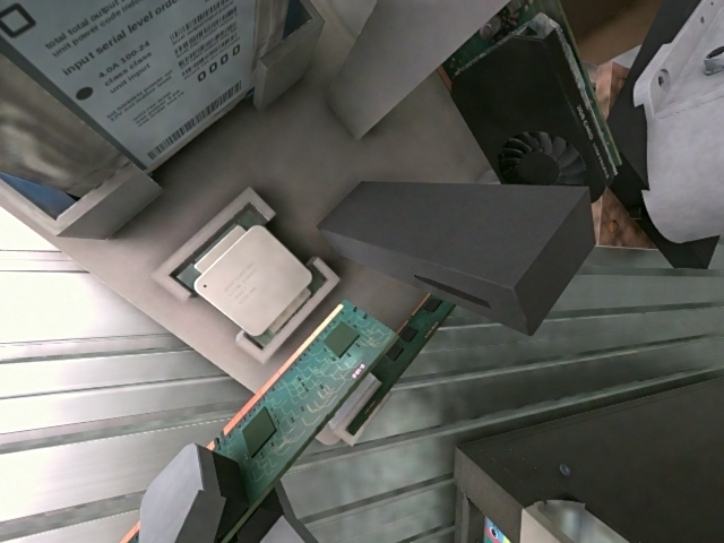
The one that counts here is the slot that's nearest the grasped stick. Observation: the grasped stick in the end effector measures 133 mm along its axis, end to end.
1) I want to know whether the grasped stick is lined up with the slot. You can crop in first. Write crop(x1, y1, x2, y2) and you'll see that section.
crop(140, 173, 510, 543)
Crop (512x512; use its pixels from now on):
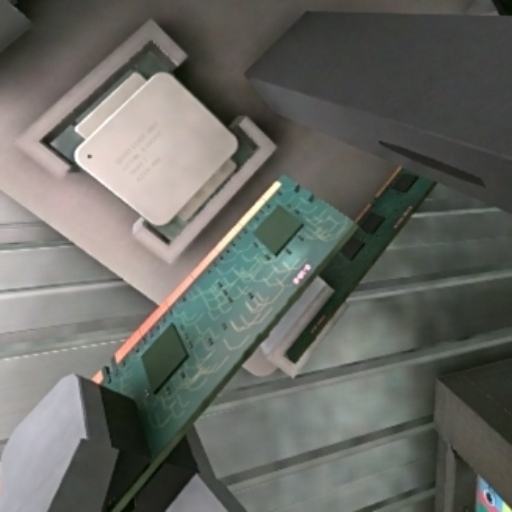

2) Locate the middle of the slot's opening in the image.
(425, 160)

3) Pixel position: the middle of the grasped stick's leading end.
(316, 196)

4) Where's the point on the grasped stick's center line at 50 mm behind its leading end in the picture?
(161, 372)

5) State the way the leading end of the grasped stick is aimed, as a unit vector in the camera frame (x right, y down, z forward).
[0.67, -0.71, 0.22]

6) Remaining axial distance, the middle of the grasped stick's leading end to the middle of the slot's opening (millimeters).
24.2 mm

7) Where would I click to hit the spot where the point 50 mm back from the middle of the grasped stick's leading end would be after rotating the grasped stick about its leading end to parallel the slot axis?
(163, 374)

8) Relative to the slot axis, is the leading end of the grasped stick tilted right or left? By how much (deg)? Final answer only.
right, 1°

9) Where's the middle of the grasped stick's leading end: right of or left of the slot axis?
left

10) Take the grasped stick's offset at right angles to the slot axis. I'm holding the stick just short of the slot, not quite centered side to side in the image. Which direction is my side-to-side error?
Leftward.
